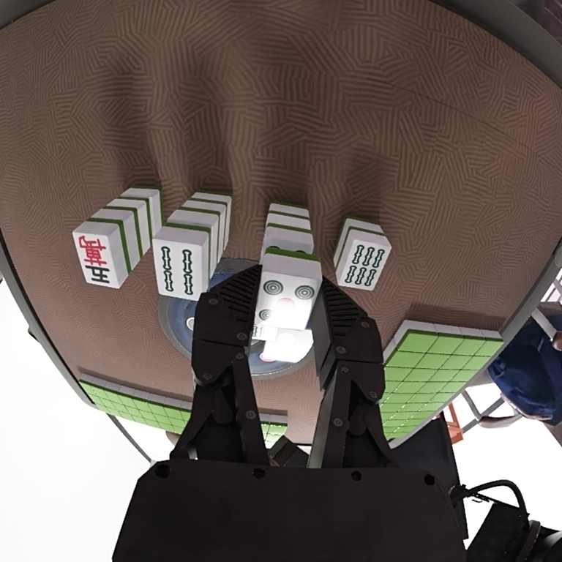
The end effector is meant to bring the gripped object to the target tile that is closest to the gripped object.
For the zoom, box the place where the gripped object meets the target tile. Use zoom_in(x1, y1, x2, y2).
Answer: zoom_in(210, 180, 350, 320)
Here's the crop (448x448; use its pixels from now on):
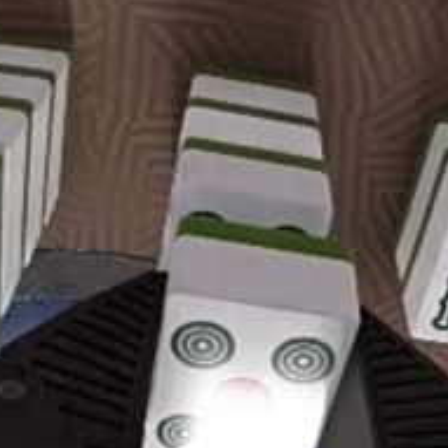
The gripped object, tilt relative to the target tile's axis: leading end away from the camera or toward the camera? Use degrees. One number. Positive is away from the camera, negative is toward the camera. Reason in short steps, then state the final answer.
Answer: Leading end at (246, 317)
20 mm back along its center line: (243, 382)
If it were straight, that would be at (244, 377)
The difference has a component of 4.6 px away from the camera
At about 3.78 px/mm, that's 4.6 / 3.78 = 1.2 mm
Its tail end leans asin(1.2 / 20) = 3° that way, so its leading end points toward the camera
Answer: -3
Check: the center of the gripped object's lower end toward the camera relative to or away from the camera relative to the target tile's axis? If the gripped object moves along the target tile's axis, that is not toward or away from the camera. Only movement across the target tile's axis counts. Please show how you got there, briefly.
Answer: Leading end at (246, 317), target tile at (235, 286)
Gap along the axis ≈ 16.0 mm
Pushed straight on, it lands at (248, 276)
Its miss has a component of 10.1 px toward the camera
Scale that way ≈ 3.54 px/mm
Offset = 10.1 / 3.54 = 2.9 mm
Answer: toward
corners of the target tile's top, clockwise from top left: (174, 180), (335, 209), (287, 377), (147, 354)
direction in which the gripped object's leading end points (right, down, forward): [0.05, -0.65, 0.76]
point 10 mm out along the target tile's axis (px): (234, 311)
